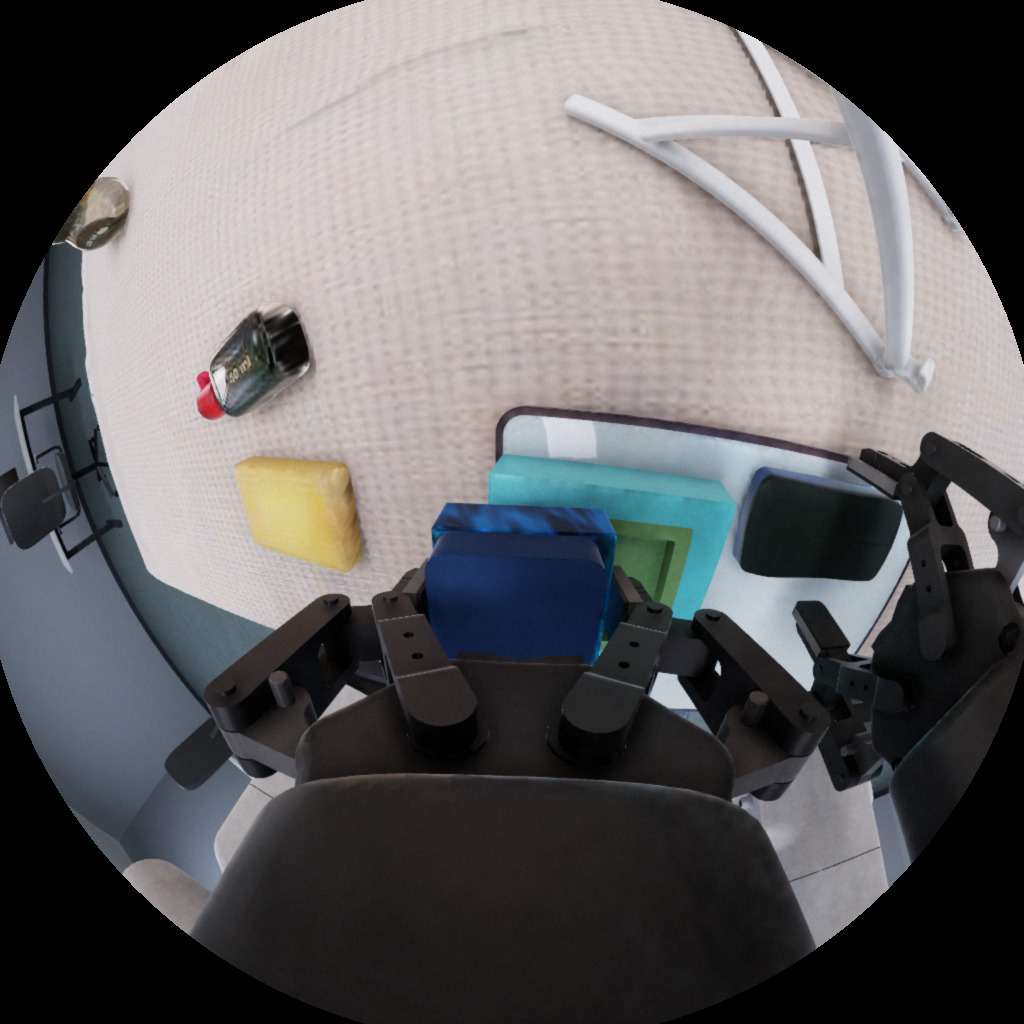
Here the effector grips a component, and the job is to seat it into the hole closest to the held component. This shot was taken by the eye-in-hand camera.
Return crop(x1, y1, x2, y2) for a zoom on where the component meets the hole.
crop(310, 260, 820, 770)
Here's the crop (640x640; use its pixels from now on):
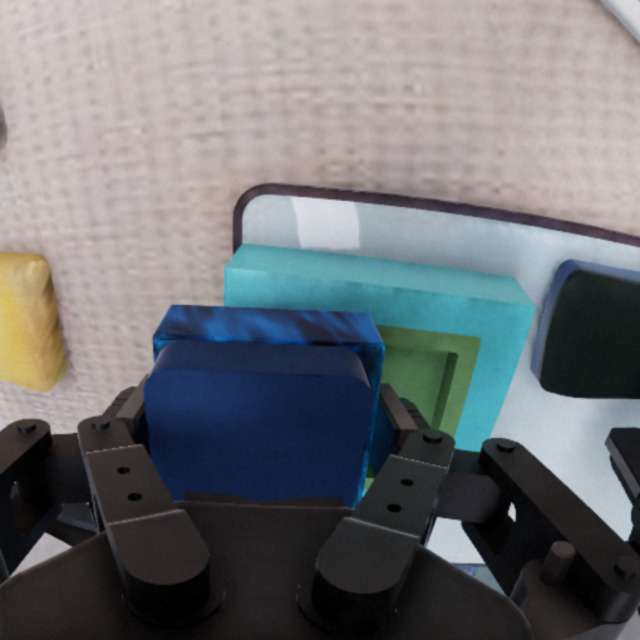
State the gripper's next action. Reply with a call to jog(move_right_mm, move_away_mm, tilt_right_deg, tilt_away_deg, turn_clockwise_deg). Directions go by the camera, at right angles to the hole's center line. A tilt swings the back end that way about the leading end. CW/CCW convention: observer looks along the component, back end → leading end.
jog(33.6, 17.7, -9, 6, 0)
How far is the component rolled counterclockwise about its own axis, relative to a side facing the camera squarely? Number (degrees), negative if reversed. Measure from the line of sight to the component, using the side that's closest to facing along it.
-2
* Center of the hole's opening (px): [357, 416]
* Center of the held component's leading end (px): [269, 394]
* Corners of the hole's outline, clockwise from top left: [273, 329], [465, 353], [421, 484], [265, 463]
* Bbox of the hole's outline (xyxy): [265, 329, 465, 484]
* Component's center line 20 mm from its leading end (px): [268, 428]
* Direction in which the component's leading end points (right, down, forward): [0.04, -0.38, 0.93]
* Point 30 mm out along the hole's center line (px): [354, 470]
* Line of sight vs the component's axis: 32 deg
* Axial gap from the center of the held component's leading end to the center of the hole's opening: 17.7 mm
